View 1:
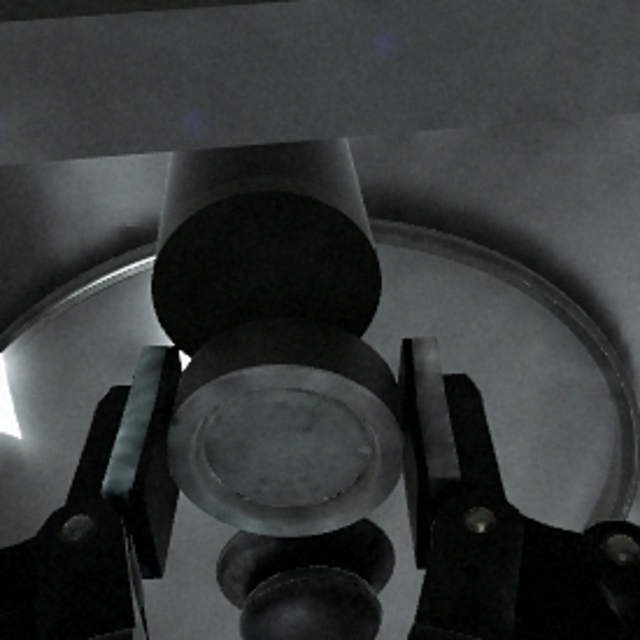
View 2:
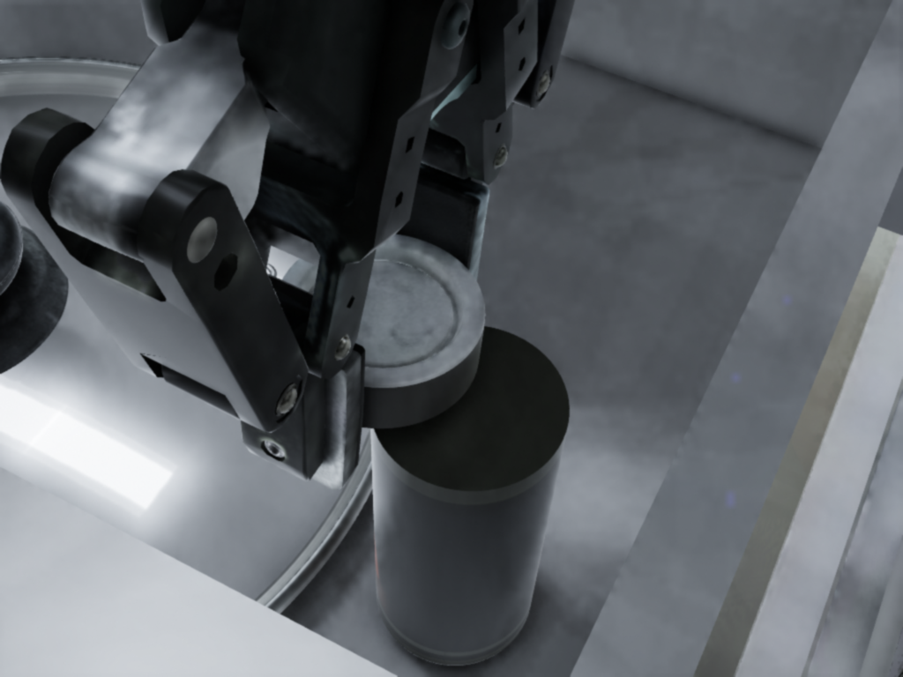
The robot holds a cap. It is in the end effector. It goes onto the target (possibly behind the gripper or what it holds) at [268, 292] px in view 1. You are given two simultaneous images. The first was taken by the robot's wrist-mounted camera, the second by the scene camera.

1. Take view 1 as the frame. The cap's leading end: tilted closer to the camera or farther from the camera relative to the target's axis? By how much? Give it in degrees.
0 degrees
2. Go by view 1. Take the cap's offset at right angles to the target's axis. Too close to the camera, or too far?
Too far.
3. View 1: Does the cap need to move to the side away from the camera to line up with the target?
No
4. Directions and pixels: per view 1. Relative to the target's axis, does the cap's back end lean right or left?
left
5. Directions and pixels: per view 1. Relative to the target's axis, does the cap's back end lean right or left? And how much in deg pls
left, 6 degrees
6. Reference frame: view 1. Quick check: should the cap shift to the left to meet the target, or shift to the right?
It should shift to the left.
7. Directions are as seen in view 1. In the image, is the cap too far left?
No
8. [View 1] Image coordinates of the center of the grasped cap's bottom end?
(288, 406)
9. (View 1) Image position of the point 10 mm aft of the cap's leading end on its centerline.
(286, 447)
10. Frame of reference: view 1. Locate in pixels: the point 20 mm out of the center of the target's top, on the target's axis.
(273, 366)
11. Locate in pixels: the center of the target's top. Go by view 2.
(469, 403)
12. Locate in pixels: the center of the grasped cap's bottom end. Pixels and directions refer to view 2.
(378, 348)
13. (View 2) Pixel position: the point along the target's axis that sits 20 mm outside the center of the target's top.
(474, 344)
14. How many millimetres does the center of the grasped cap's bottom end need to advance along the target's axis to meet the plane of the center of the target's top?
8 mm
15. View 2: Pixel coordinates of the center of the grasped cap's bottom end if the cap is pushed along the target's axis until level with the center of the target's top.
(379, 371)
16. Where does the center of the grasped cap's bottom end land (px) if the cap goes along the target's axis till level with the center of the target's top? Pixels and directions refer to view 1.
(286, 378)
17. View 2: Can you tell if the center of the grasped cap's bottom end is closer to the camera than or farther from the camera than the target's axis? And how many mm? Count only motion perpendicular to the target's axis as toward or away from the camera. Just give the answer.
farther, 8 mm
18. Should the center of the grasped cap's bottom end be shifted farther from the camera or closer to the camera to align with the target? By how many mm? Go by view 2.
closer, 8 mm
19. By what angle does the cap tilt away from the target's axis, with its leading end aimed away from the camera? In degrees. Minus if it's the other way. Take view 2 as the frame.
-5
